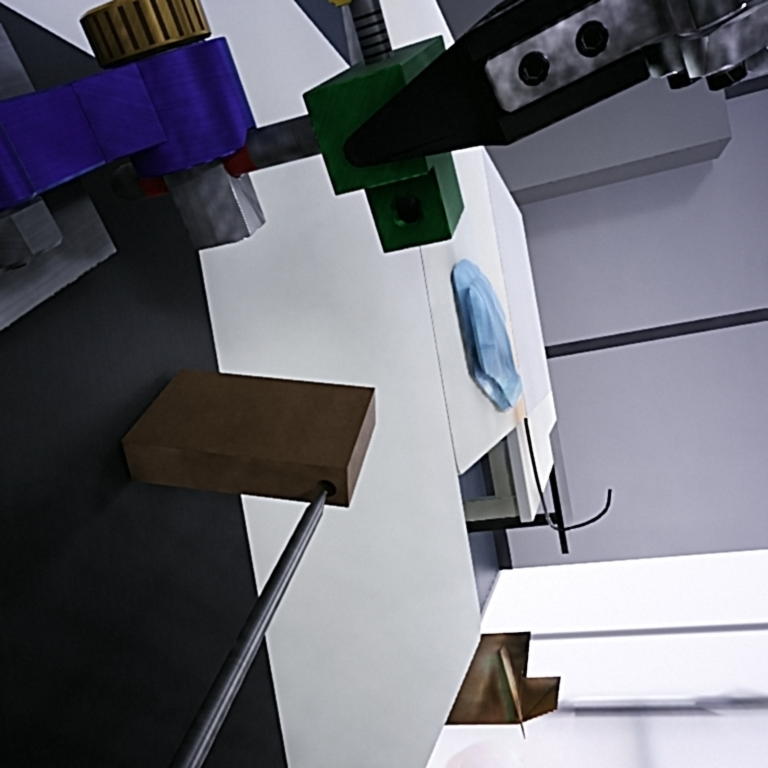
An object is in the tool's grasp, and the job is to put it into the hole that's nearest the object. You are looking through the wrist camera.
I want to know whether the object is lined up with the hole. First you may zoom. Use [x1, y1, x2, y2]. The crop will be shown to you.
[250, 410, 430, 590]
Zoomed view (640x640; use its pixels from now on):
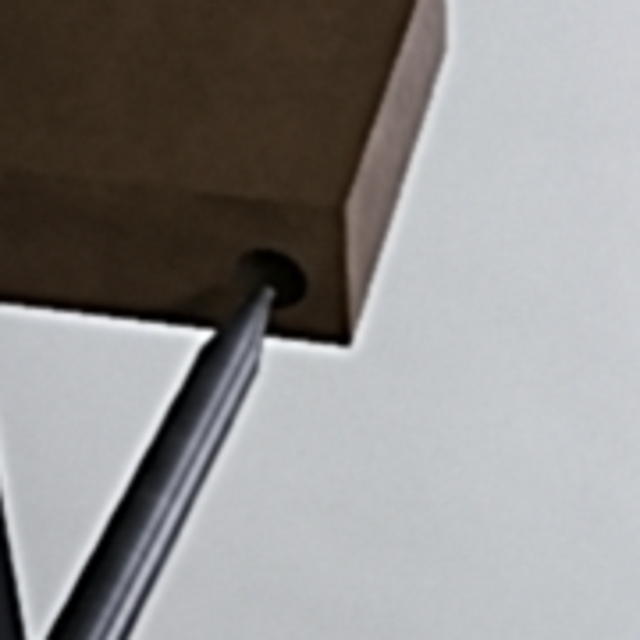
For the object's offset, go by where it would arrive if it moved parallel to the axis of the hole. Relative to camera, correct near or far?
Far
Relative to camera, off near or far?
Near
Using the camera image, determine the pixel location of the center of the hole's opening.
[269, 279]
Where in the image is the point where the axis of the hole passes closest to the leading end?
[254, 318]
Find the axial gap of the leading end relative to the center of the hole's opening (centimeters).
0.49 cm
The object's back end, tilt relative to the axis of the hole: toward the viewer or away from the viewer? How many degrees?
Toward, 9.4 degrees
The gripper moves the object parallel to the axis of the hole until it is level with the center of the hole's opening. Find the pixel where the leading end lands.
[279, 251]
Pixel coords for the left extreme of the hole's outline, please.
[232, 265]
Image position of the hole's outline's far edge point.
[259, 306]
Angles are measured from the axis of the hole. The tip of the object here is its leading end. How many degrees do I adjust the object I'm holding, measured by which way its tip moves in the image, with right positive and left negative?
-3.7°
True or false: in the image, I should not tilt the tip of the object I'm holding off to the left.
False
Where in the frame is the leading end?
[265, 289]
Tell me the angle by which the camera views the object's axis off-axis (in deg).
35.0 degrees
